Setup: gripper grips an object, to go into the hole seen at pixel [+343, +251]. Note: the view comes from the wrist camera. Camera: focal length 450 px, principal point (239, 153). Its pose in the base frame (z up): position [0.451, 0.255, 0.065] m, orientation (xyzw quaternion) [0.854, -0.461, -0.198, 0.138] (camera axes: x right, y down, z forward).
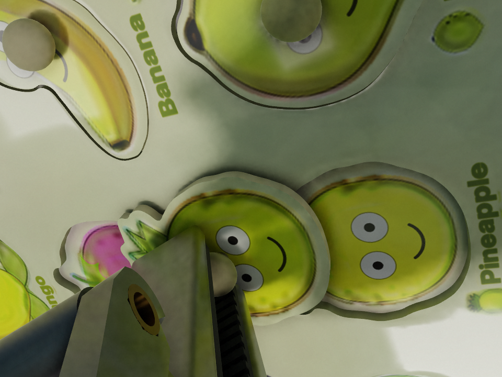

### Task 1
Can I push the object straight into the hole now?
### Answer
Not yet. Move the object 34 mm to the right and 10 mm toward the viewer. Then slide it straight in.

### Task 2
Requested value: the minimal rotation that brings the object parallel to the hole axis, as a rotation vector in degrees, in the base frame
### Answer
[1, 1, 0]

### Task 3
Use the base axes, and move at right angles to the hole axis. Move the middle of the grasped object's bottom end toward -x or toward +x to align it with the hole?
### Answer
+x

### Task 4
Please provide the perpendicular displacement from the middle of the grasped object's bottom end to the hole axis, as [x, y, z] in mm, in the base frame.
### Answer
[22.0, -27.2, 0.0]
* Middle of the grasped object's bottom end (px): (221, 254)
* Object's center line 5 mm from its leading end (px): (216, 265)
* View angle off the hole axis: 36.7 degrees
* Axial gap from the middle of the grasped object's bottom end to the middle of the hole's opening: 2 mm
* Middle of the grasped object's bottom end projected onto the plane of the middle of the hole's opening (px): (222, 250)
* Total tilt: 1.8 degrees
